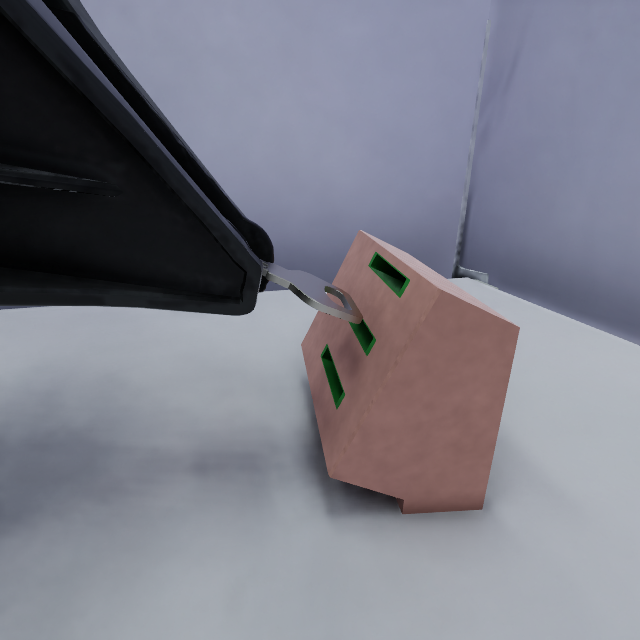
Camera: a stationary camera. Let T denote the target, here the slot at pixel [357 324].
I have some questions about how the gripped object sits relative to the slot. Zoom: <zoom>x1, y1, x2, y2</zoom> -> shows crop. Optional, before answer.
<zoom>230, 190, 480, 440</zoom>
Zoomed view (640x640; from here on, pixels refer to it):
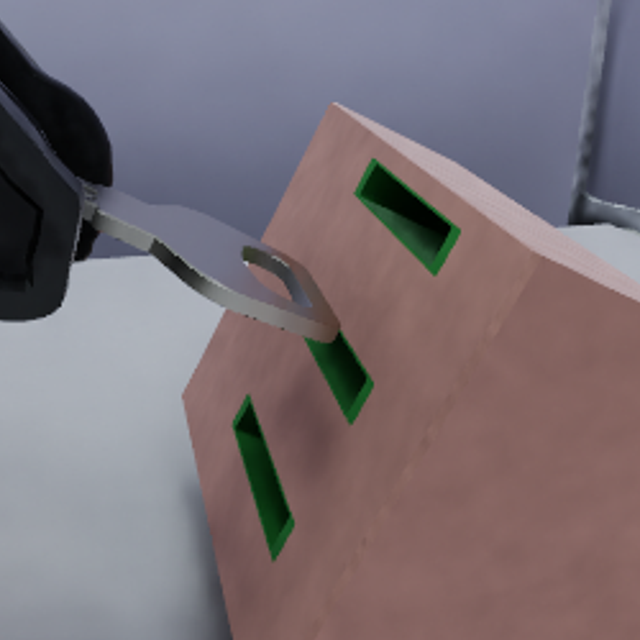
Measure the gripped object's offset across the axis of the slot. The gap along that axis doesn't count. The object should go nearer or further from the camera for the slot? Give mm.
Further, 7 mm.
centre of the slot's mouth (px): (327, 343)
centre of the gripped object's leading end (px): (320, 303)
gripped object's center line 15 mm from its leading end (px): (190, 245)
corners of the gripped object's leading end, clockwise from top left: (305, 263), (348, 332), (338, 349), (297, 278)
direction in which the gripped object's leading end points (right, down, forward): [0.89, 0.37, 0.28]
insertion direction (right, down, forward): [0.89, 0.37, 0.27]
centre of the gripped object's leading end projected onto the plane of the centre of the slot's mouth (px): (362, 321)
